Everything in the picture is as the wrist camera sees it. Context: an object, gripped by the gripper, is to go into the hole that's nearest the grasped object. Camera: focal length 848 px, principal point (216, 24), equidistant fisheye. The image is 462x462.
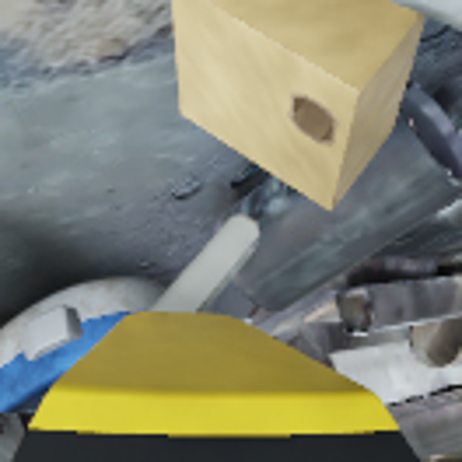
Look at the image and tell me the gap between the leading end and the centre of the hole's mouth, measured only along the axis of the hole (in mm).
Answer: 25.0

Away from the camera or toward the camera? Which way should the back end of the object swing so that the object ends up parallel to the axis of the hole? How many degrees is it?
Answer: 17° away

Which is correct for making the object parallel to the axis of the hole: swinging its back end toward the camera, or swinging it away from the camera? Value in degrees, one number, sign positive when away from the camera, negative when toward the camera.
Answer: 17

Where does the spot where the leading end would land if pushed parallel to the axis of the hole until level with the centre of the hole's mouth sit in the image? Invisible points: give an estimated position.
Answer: (335, 120)

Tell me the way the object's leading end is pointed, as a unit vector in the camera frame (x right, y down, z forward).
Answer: [0.53, -0.46, 0.71]

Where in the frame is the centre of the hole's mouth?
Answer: (312, 119)

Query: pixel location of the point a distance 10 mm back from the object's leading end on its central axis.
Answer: (214, 267)

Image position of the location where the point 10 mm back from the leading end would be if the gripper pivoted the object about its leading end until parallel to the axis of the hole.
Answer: (209, 273)

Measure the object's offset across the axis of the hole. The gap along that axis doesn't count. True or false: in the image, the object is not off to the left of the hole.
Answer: True

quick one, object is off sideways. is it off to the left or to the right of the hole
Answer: to the right

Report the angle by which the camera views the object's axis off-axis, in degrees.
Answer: 53

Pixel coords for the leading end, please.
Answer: (248, 226)

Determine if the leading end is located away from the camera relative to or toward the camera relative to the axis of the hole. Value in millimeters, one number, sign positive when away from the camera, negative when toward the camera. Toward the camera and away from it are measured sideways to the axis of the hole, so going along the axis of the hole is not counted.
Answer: -5.1

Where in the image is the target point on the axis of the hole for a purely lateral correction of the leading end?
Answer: (226, 222)

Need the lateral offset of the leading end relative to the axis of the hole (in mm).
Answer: 6.0
